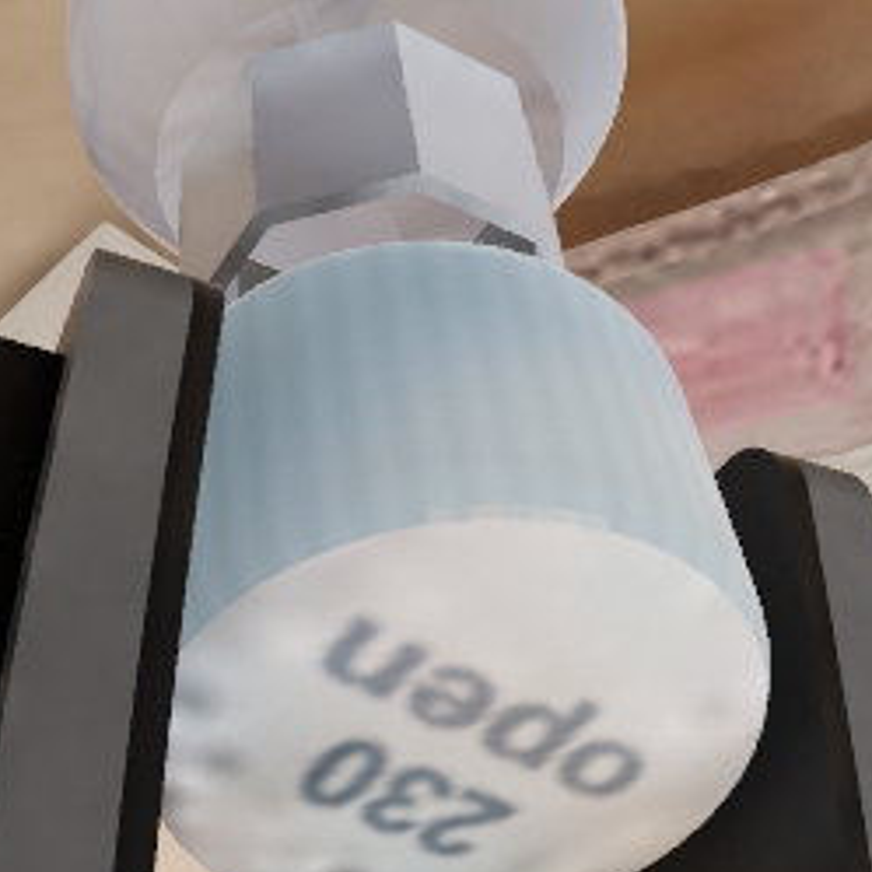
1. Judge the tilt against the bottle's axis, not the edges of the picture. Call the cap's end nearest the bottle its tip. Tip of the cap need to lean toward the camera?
Yes

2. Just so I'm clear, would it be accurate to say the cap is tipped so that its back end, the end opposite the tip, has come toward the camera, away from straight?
Yes

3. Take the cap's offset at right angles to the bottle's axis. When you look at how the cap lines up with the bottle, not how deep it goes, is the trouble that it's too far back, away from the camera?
No
